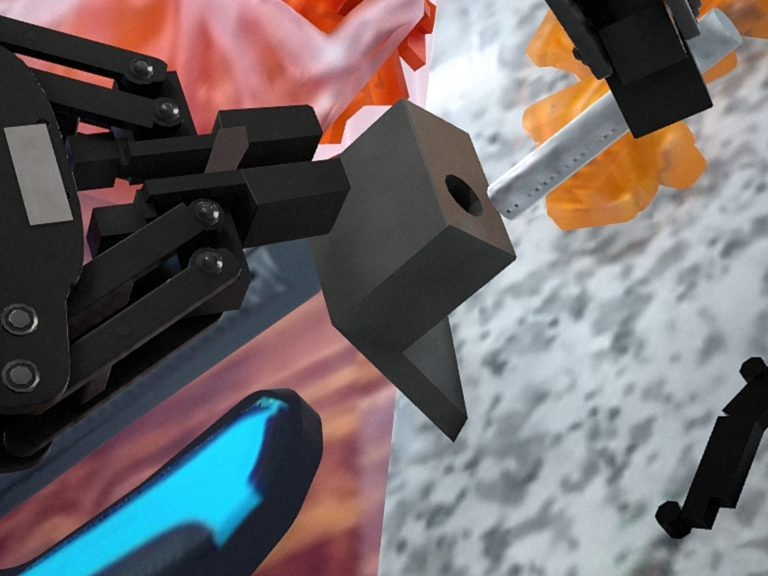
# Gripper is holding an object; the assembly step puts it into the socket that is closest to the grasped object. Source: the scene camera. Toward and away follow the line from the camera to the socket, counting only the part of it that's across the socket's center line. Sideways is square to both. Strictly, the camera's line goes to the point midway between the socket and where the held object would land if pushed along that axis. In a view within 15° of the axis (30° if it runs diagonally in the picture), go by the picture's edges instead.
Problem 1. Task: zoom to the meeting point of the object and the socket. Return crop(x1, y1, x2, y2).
crop(420, 90, 640, 310)
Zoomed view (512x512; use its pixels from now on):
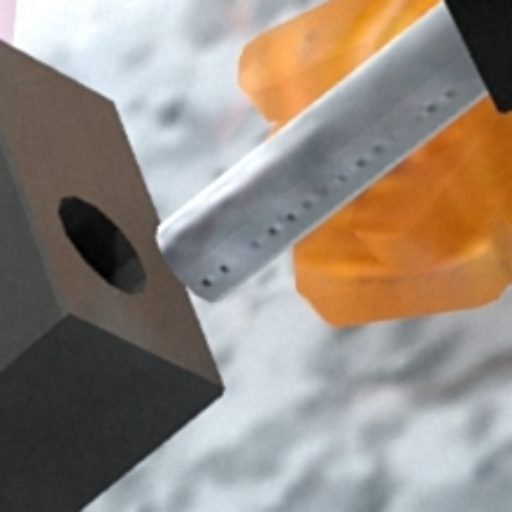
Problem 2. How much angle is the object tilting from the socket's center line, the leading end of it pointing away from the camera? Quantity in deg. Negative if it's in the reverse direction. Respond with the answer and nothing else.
0
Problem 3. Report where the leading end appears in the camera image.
[189, 264]
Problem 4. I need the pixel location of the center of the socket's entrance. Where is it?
[102, 245]
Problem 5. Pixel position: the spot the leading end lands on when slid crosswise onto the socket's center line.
[145, 208]
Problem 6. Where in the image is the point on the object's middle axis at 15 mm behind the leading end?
[326, 156]
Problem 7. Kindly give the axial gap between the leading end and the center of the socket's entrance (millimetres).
5.1
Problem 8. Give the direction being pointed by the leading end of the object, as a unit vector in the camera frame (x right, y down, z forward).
[-0.70, 0.55, 0.45]
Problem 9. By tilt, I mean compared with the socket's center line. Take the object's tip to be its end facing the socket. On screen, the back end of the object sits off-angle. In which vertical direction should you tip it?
Up
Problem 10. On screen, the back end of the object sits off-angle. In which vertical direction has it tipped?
Down
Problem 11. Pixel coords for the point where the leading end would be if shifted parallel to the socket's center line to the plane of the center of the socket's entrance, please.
[146, 300]
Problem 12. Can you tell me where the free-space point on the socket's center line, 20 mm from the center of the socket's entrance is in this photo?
[276, 95]
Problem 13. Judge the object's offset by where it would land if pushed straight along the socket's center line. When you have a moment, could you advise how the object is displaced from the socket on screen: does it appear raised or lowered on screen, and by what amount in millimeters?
Lowered, 5.8 mm
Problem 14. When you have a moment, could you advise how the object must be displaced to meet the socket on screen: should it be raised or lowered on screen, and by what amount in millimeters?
Raised, 5.8 mm
